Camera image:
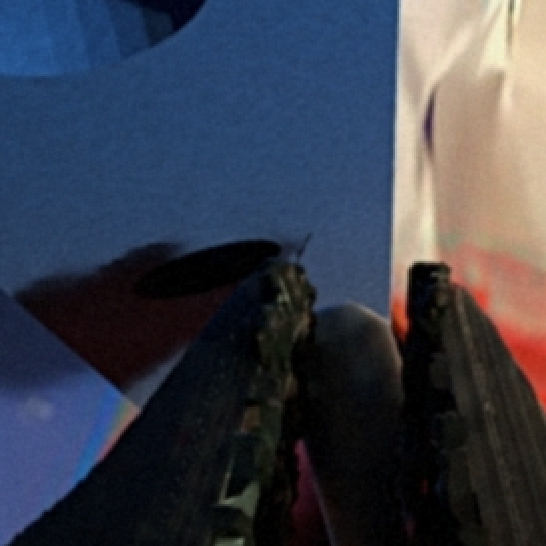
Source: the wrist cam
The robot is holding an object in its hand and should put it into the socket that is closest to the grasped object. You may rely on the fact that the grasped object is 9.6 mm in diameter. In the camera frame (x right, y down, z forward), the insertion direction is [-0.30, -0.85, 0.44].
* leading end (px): (325, 310)
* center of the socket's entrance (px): (207, 270)
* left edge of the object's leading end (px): (280, 324)
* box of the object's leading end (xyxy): [280, 295, 370, 325]
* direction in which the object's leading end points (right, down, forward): [-0.29, -0.94, 0.15]
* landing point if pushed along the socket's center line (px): (303, 238)
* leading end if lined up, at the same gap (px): (227, 343)
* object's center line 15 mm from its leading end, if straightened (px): (380, 494)
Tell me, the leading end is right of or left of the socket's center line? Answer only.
right
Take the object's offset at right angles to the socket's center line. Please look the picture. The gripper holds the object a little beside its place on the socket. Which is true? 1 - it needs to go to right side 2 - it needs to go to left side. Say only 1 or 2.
2
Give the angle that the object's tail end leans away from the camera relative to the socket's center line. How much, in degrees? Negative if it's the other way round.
17
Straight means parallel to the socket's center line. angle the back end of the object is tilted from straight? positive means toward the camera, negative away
-17°
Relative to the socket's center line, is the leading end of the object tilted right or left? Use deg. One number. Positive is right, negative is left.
0
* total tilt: 17°
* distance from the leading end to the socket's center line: 8.6 mm
